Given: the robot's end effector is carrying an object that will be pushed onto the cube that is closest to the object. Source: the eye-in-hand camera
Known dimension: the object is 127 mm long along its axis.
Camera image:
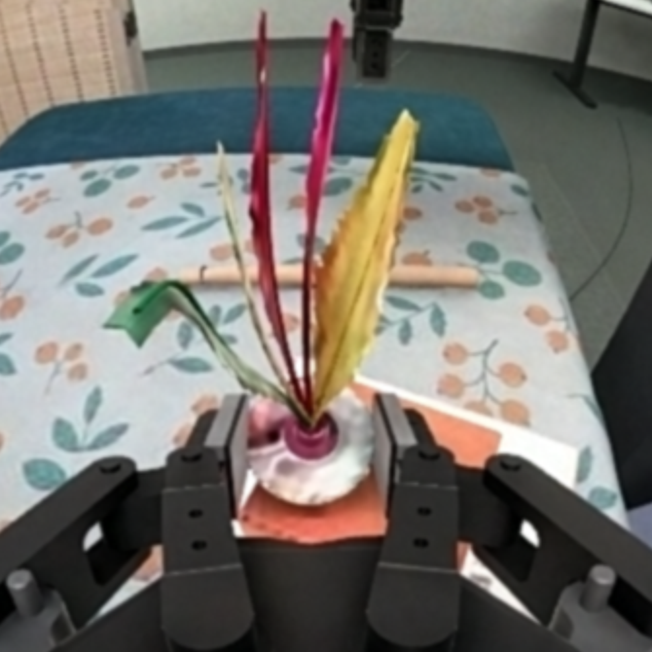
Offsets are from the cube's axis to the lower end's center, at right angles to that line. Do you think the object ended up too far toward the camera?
No

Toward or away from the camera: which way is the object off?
Away from the camera

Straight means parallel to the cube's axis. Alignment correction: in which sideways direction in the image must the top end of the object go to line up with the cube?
Left

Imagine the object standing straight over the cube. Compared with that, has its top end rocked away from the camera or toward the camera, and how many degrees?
Toward the camera, 10 degrees.

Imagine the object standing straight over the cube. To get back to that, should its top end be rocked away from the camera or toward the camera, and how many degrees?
Away from the camera, 10 degrees.
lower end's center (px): [313, 447]
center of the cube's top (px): [379, 473]
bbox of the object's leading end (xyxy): [253, 393, 373, 506]
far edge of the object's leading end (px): [319, 393]
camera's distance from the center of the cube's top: 17.5 cm
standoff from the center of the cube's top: 10 mm
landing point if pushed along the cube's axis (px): [314, 463]
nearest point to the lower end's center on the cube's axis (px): [381, 459]
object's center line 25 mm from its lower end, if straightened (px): [311, 402]
